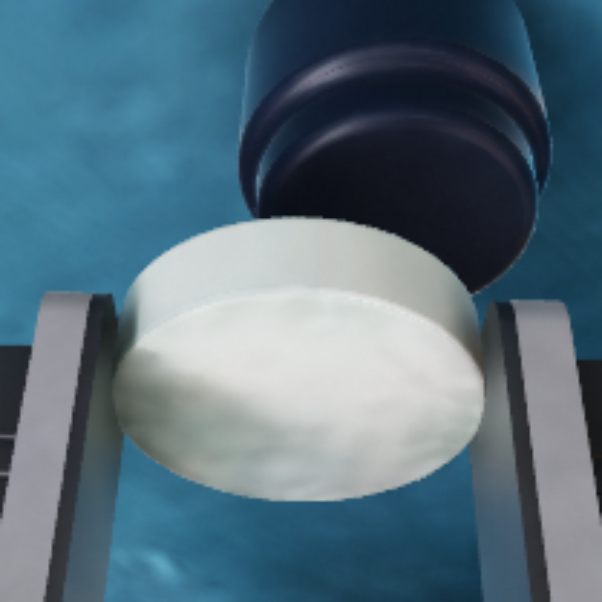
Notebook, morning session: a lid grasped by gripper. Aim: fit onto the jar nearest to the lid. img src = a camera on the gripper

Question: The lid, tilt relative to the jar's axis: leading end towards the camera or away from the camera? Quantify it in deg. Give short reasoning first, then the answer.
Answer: Leading end at (295, 335)
10 mm back along its center line: (294, 410)
If it were straight, that would be at (293, 405)
The difference has a component of 4.6 px away from the camera
At about 5.83 px/mm, that's 4.6 / 5.83 = 0.8 mm
Its back end leans asin(0.8 / 10) = 5° that way, so its leading end points towards the camera
Answer: Towards, 5°
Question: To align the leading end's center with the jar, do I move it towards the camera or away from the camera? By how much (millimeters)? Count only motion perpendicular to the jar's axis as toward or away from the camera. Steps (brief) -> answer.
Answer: Leading end at (295, 335), jar at (394, 227)
Gap along the axis ≈ 20.1 mm
Pushed straight on, it lands at (297, 215)
Its miss has a component of 14.9 px towards the camera
Scale that way ≈ 5.93 px/mm
Offset = 14.9 / 5.93 = 2.5 mm
Answer: Away, 2.5 mm
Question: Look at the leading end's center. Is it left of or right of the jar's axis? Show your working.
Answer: Leading end at (295, 335), jar at (394, 227)
Gap along the axis ≈ 20.1 mm
Pushed straight on, it lands at (297, 215)
Its miss has a component of 96.7 px left
Scale that way ≈ 8.14 px/mm
Offset = 96.7 / 8.14 = 11.9 mm
Answer: Left
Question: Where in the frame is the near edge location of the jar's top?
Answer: (397, 115)
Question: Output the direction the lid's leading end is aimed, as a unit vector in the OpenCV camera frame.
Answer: [0.08, -0.78, 0.62]
